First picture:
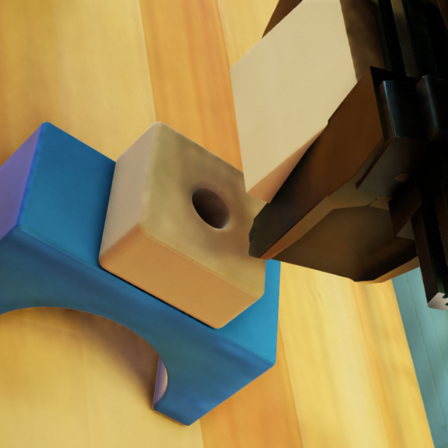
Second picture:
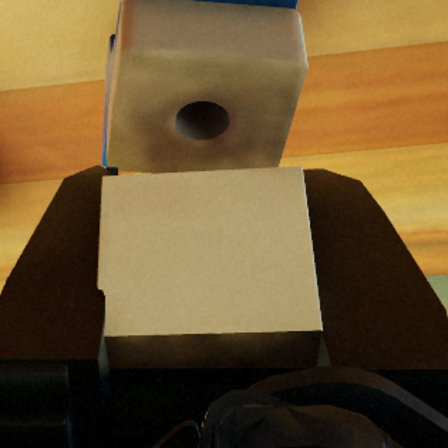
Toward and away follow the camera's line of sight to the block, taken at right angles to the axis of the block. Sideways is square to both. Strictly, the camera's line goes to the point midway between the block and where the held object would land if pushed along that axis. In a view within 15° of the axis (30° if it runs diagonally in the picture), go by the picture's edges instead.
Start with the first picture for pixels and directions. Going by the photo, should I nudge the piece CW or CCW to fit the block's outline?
Nudge it 11° CW.

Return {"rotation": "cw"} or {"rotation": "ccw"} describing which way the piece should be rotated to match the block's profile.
{"rotation": "cw"}

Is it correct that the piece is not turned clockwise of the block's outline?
Yes

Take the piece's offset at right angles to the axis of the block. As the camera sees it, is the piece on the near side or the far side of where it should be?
the far side

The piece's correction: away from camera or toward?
Toward the camera.

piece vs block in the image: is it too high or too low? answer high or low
low
